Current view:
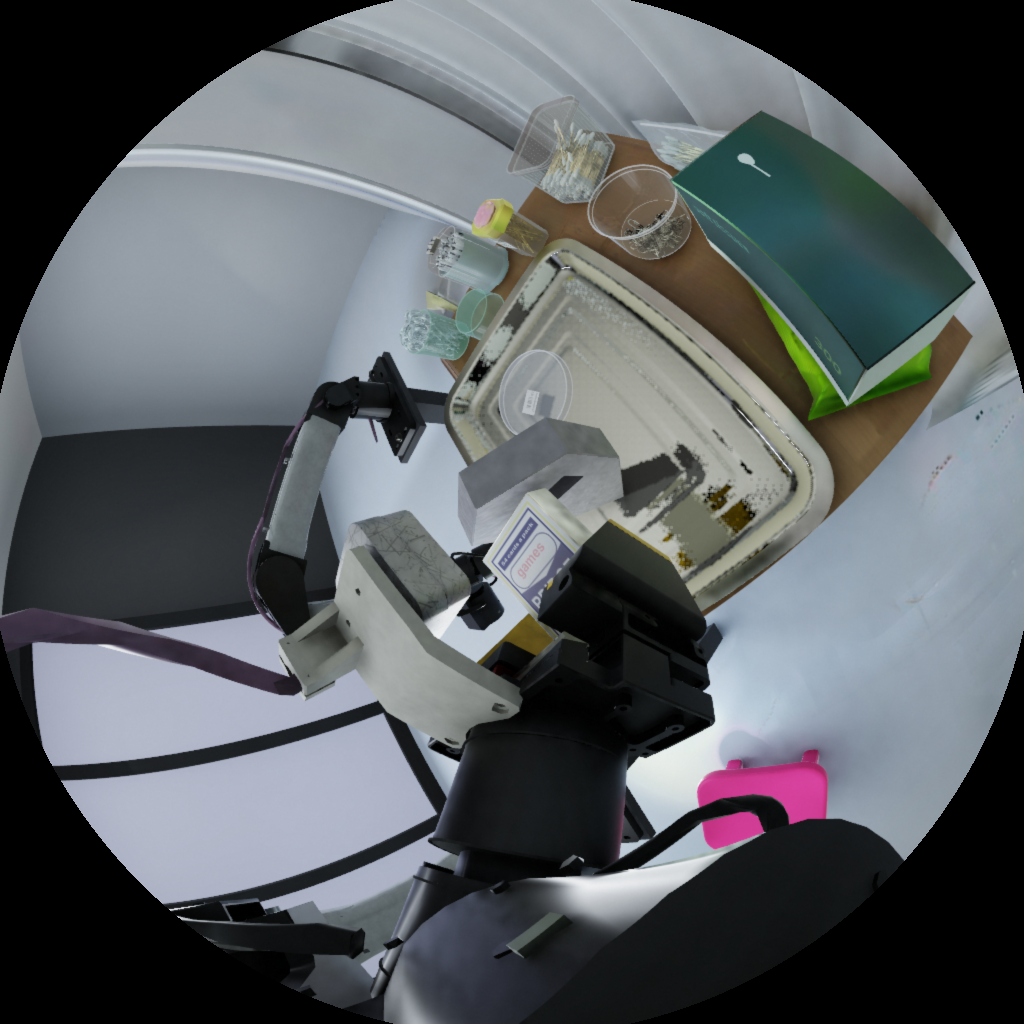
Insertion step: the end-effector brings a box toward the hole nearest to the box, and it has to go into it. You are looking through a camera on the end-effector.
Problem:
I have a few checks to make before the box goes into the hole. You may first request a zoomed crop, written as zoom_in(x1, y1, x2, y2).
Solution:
zoom_in(380, 430, 620, 670)
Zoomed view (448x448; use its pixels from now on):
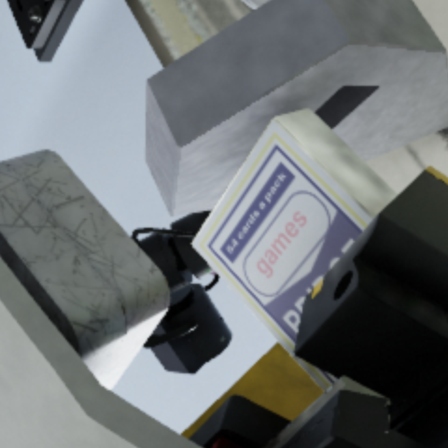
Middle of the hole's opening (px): (306,136)
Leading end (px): (246,177)
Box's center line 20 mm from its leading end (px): (290,224)
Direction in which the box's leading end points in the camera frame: [-0.65, -0.68, 0.34]
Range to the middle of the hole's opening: 22.5 cm
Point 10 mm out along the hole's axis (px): (320,162)
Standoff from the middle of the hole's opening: 8.3 mm
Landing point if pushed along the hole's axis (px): (234,154)
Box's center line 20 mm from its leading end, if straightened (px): (275,235)

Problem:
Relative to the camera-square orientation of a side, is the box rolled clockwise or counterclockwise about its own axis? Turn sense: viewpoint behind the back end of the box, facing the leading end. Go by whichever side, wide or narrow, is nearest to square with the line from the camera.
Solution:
Counterclockwise

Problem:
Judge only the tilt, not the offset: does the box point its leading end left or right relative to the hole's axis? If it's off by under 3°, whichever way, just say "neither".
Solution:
Left

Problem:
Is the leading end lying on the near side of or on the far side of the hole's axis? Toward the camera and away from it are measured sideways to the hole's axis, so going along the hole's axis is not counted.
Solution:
Near side

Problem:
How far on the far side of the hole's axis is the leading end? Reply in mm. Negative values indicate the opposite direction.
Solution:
-17.0
